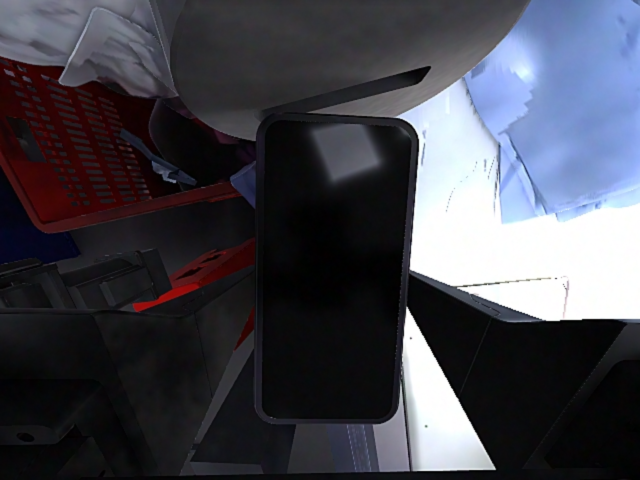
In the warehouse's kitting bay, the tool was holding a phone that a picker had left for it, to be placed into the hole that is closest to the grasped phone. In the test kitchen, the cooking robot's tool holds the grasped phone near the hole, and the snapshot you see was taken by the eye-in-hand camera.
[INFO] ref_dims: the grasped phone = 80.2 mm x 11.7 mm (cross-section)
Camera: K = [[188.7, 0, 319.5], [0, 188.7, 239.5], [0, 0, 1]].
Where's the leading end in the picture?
x=338, y=119

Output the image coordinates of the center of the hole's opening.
x=336, y=98

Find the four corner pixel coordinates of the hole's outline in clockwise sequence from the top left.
x=250, y=113, x=434, y=64, x=419, y=83, x=262, y=123

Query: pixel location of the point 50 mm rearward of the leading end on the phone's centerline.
x=334, y=219

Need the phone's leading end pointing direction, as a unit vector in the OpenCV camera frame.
[0.04, -1.00, -0.08]

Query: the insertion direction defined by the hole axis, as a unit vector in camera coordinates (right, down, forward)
[-0.18, -0.96, -0.22]

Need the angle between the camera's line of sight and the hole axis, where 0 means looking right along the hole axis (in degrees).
67°

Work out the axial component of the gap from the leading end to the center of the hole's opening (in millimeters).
9.0 mm

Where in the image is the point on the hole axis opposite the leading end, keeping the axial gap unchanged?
x=339, y=118

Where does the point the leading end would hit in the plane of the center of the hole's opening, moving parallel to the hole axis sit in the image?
x=335, y=98

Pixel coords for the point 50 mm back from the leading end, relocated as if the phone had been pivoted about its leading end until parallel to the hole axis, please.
x=352, y=217

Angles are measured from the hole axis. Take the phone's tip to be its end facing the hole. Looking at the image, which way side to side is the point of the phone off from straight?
Right

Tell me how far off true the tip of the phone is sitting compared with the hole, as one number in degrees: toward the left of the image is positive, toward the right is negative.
-11°

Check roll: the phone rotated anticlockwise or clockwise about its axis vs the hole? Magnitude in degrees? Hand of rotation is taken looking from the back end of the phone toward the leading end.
Clockwise, 8°

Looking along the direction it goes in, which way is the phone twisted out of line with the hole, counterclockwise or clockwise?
It's twisted 8° clockwise out of line.

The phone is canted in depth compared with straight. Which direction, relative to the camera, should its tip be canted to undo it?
Toward the camera

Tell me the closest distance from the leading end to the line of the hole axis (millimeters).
0.7 mm

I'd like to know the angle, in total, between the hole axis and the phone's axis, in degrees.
15°
